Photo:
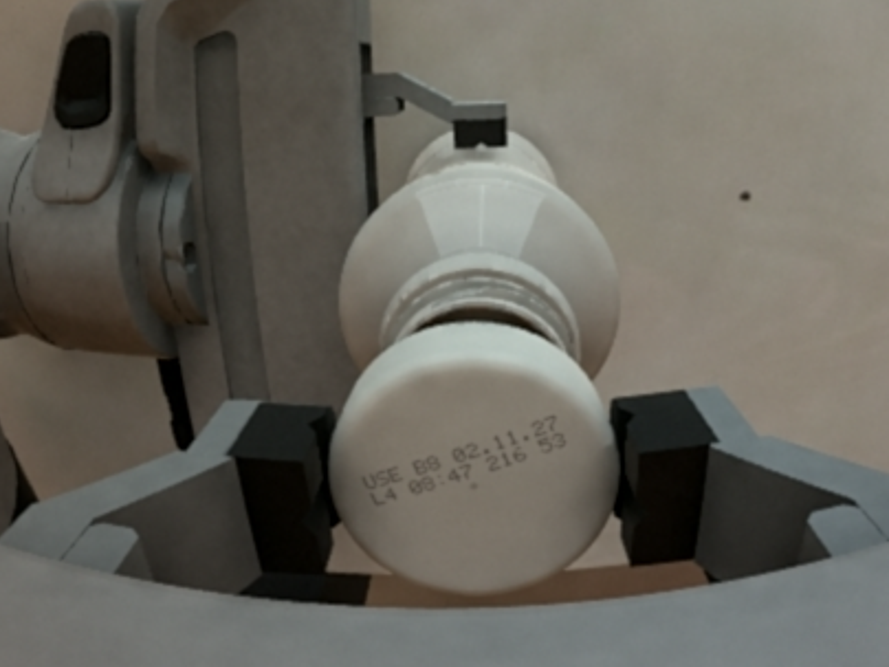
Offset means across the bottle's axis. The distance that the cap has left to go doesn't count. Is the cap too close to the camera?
Yes.
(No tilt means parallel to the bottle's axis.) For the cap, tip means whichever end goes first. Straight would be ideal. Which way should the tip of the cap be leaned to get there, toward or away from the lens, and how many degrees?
Toward the lens, 6°
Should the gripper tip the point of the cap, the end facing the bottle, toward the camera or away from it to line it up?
Toward the camera
